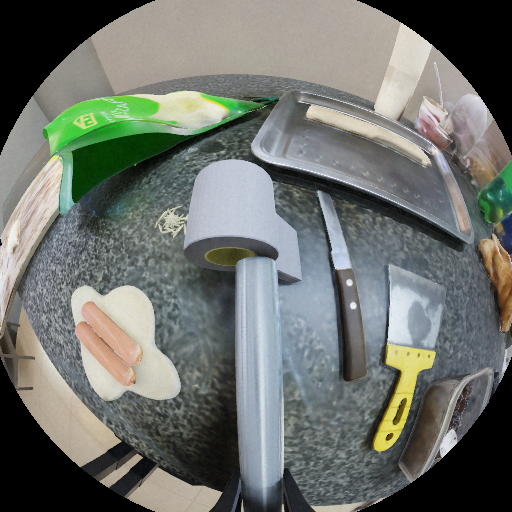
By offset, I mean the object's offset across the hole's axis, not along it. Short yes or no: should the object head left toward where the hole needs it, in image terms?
Yes

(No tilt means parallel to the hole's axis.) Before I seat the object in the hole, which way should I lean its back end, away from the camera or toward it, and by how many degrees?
Away from the camera, by 5 degrees.

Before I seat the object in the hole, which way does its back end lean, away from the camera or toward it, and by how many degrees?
Toward the camera, by 5 degrees.
